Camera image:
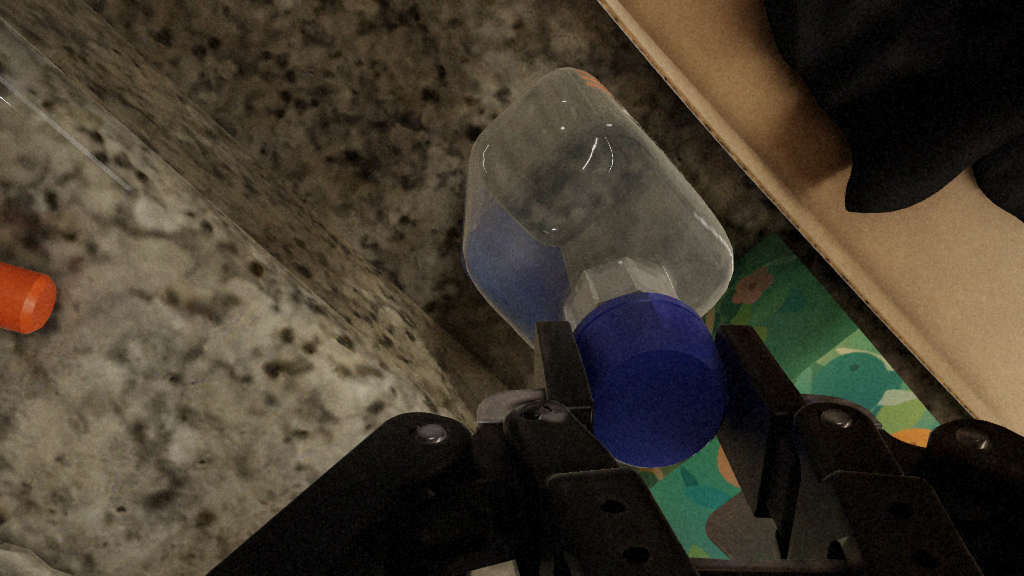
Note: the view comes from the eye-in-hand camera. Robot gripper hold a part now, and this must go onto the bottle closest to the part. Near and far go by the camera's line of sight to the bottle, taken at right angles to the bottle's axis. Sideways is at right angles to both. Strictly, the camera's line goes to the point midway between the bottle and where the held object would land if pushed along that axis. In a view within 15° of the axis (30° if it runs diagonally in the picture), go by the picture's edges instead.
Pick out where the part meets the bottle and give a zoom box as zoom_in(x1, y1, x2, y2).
zoom_in(520, 240, 780, 500)
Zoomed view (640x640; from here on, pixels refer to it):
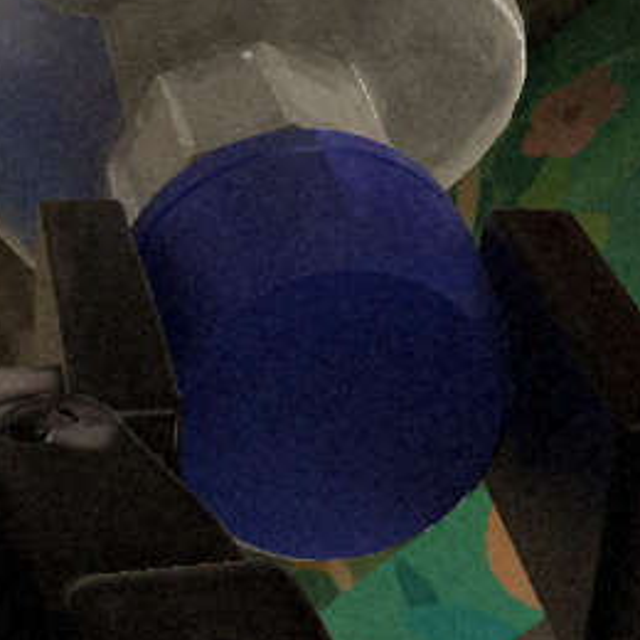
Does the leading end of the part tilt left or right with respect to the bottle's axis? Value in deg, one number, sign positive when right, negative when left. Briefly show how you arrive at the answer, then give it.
Leading end at (290, 296)
20 mm back along its center line: (336, 409)
If it were straight, that would be at (337, 411)
The difference has a component of 0.2 px left
At about 13.15 px/mm, that's 0.2 / 13.15 = 0.0 mm
Its rear end leans asin(0.0 / 20) = 0° that way
=> 0
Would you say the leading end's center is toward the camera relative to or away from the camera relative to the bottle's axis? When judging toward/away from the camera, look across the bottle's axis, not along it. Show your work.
Leading end at (290, 296), bottle at (275, 248)
Gap along the axis ≈ 2.2 mm
Pushed straight on, it lands at (285, 285)
Its miss has a component of 37.6 px away from the camera
Scale that way ≈ 10.36 px/mm
Offset = 37.6 / 10.36 = 3.6 mm
=> Away
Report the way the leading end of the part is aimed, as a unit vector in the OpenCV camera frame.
[-0.03, -0.35, 0.94]
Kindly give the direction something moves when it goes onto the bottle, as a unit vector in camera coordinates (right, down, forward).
[-0.04, -0.36, 0.93]
